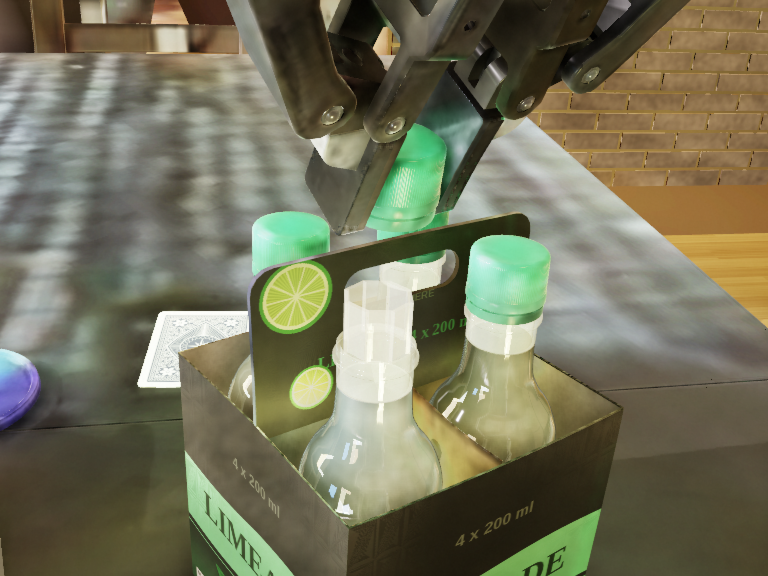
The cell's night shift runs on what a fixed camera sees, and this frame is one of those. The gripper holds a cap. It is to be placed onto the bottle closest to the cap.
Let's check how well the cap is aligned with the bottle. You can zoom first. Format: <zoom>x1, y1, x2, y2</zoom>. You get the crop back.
<zoom>270, 110, 530, 370</zoom>
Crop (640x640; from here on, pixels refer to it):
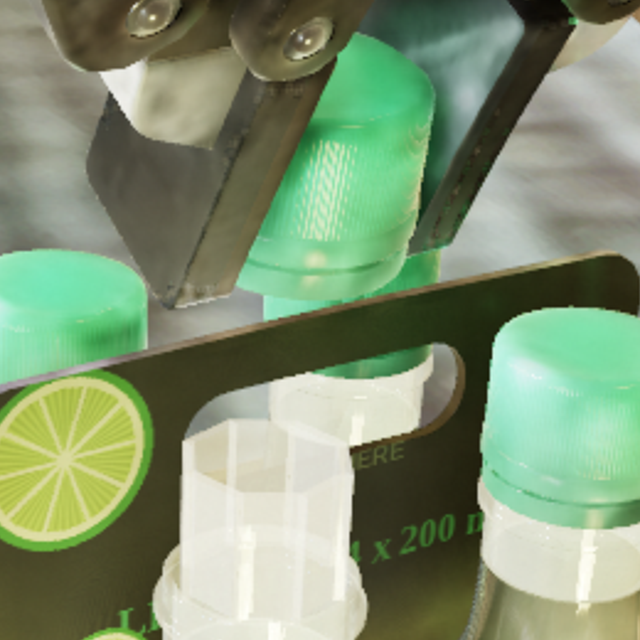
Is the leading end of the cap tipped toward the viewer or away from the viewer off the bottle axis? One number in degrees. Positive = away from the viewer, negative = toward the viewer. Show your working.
Leading end at (291, 240)
10 mm back along its center line: (303, 160)
If it were straight, that would be at (296, 154)
The difference has a component of 4.2 px toward the viewer
At about 3.14 px/mm, that's 4.2 / 3.14 = 1.3 mm
Its back end leans asin(1.3 / 10) = 7° that way, so its leading end points away from the viewer
So: 7
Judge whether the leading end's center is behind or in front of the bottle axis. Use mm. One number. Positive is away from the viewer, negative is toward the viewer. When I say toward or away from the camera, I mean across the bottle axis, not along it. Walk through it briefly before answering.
Leading end at (291, 240), bottle at (267, 457)
Gap along the axis ≈ 27.9 mm
Pushed straight on, it lands at (280, 463)
Its miss has a component of 5.4 px toward the viewer
Scale that way ≈ 4.01 px/mm
Offset = 5.4 / 4.01 = 1.3 mm
So: -1.3
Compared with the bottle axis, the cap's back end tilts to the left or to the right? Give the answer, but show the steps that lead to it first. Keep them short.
Leading end at (291, 240)
10 mm back along its center line: (303, 160)
If it were straight, that would be at (296, 154)
The difference has a component of 7.9 px to the right
At about 9.27 px/mm, that's 7.9 / 9.27 = 0.9 mm
Its back end leans asin(0.9 / 10) = 5° that way, so its leading end points to the left
So: right
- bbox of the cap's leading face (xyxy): [177, 184, 405, 302]
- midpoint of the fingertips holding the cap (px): (267, 216)
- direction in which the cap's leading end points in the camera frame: [-0.13, 0.81, 0.57]
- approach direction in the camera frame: [-0.04, 0.89, 0.46]
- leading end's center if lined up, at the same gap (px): (277, 235)
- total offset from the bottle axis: 2.1 mm
